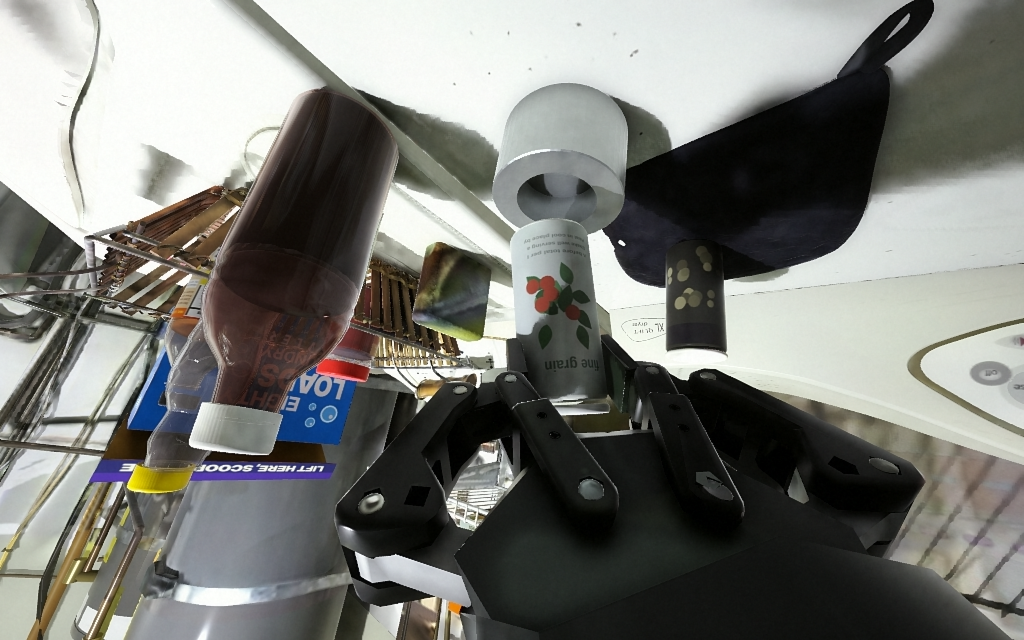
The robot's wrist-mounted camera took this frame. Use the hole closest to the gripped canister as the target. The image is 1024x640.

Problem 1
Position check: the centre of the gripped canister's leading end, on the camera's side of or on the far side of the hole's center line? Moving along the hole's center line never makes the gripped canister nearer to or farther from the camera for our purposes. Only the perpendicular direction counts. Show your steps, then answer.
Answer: Leading end at [548, 237], hole at [556, 202]
Gap along the axis ≈ 25.1 mm
Pushed straight in, it lands at [553, 199]
Its miss has a component of 2.8 px towards the camera
Scale that way ≈ 1.18 px/mm
Offset = 2.8 / 1.18 = 2.4 mm
So: camera's side
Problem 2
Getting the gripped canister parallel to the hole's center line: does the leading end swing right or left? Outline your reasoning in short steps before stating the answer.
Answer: Leading end at [548, 237]
50 mm back along its center line: [555, 327]
If it were straight, that would be at [536, 324]
The difference has a component of 19.1 px right
At about 2.02 px/mm, that's 19.1 / 2.02 = 9.5 mm
Its tail end leans asin(9.5 / 50) = 11° that way, so its leading end points left
So: right
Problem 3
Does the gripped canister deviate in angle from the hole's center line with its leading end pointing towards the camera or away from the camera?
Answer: towards
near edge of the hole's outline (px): [560, 172]
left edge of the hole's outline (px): [516, 198]
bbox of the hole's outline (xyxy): [516, 172, 597, 226]
